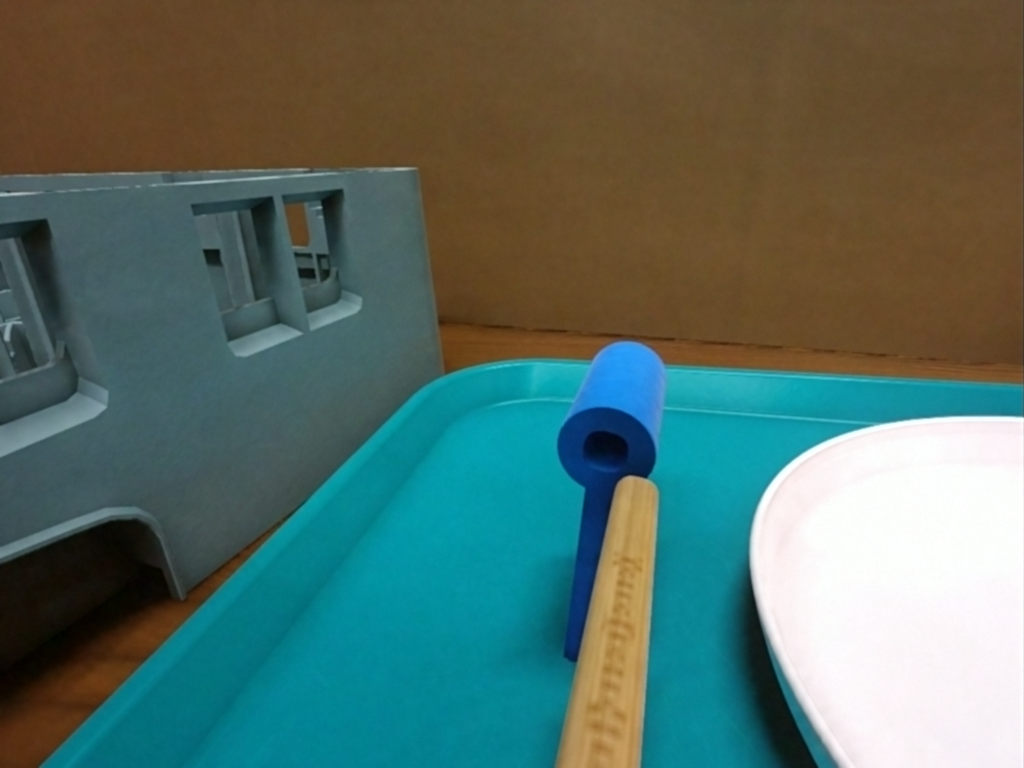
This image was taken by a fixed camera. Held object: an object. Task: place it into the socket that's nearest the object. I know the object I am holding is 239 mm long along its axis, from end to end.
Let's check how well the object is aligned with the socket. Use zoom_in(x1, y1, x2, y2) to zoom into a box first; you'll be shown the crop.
zoom_in(490, 400, 720, 630)
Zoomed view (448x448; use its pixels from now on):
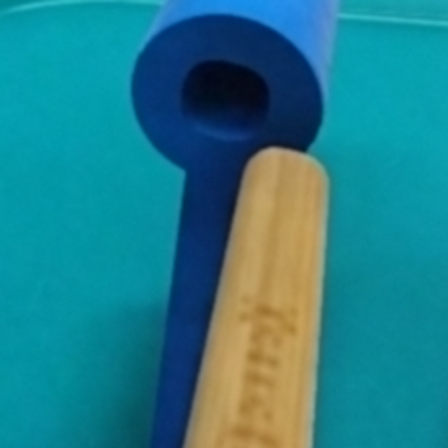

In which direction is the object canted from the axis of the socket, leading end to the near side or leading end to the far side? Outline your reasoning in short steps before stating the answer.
If it were straight, the object would be seen about 32° from end-on
It's seen about 31° from end-on
Its back end leans 32 - 31 = 1° to the near side, so its leading end points to the far side
=> far side

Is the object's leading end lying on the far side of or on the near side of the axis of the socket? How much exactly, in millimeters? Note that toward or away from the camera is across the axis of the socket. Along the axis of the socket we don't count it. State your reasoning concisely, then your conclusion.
Leading end at [285, 180], socket at [224, 100]
Gap along the axis ≈ 8.0 mm
Pushed straight in, it lands at [293, 134]
Its miss has a component of 15.1 px to the far side
Scale that way ≈ 9.47 px/mm
Offset = 15.1 / 9.47 = 1.6 mm
=> far side, 1.6 mm
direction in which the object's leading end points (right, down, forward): [0.27, -0.34, 0.90]
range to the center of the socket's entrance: 10.6 cm
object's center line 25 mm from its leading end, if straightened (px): [249, 383]
